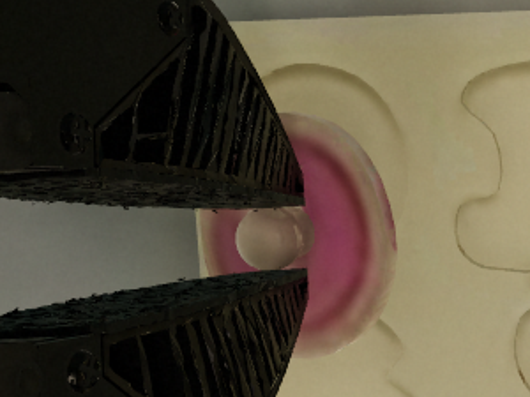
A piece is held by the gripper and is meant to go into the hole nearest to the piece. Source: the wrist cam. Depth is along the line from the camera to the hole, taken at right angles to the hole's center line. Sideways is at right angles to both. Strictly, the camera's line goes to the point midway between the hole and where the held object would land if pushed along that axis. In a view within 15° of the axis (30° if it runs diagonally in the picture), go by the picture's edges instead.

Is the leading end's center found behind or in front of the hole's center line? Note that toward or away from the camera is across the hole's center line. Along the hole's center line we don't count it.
in front
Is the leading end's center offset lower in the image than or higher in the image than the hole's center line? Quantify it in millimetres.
lower, 10.8 mm
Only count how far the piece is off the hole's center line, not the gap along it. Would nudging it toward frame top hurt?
No
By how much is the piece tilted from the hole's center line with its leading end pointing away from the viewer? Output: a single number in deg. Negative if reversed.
-18
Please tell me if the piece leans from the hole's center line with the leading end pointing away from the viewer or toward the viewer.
toward
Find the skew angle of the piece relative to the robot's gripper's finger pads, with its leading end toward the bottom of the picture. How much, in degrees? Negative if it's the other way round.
-7
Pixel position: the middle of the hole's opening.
(313, 170)
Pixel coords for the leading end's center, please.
(298, 234)
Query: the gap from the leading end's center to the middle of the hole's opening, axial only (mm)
35.6 mm
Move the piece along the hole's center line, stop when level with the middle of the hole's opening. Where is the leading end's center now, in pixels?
(352, 209)
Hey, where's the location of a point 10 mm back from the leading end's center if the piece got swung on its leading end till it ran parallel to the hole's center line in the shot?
(280, 243)
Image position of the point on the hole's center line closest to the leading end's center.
(252, 188)
